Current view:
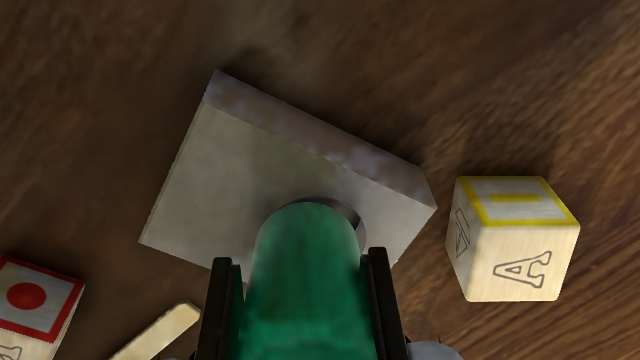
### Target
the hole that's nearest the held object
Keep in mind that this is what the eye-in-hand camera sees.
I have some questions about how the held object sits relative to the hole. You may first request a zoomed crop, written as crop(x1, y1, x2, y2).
crop(180, 60, 480, 360)
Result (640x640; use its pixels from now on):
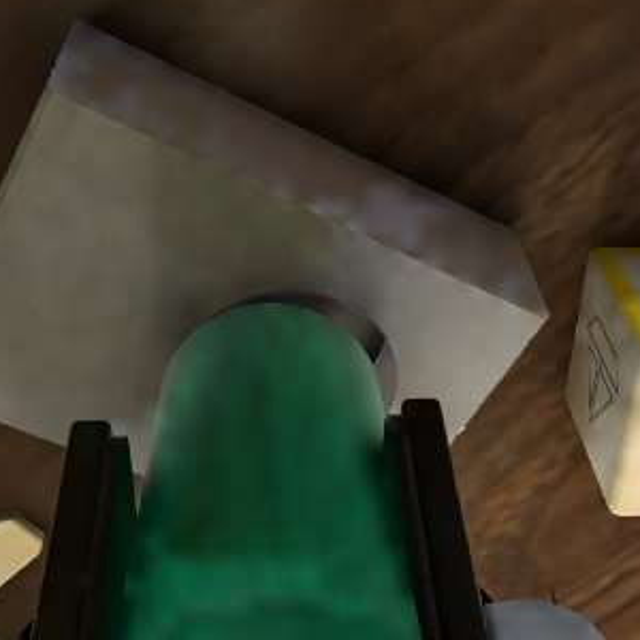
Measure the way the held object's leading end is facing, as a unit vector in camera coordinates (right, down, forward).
[-0.03, -0.36, 0.93]
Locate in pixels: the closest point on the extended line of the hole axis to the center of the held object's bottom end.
x=289, y=409
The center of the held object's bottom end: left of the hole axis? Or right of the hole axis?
left
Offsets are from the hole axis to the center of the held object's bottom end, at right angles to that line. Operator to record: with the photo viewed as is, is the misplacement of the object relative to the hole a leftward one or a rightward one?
Leftward
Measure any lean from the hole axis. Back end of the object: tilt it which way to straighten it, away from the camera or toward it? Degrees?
Away from the camera, 9°
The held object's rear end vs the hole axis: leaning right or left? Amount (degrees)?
0°
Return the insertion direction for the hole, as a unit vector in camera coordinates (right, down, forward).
[-0.03, -0.51, 0.86]
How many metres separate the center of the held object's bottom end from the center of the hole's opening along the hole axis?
0.0058 m
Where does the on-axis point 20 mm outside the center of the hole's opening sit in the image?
x=292, y=481
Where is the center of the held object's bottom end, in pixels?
x=270, y=400
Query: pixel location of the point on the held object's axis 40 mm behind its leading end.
x=272, y=592
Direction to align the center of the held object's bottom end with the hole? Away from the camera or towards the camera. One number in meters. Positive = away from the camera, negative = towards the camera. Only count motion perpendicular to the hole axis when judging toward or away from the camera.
+0.0016
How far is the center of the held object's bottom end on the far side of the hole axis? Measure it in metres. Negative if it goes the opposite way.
-0.0016
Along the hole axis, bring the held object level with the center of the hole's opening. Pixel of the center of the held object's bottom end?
x=269, y=374
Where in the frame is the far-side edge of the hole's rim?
x=290, y=467
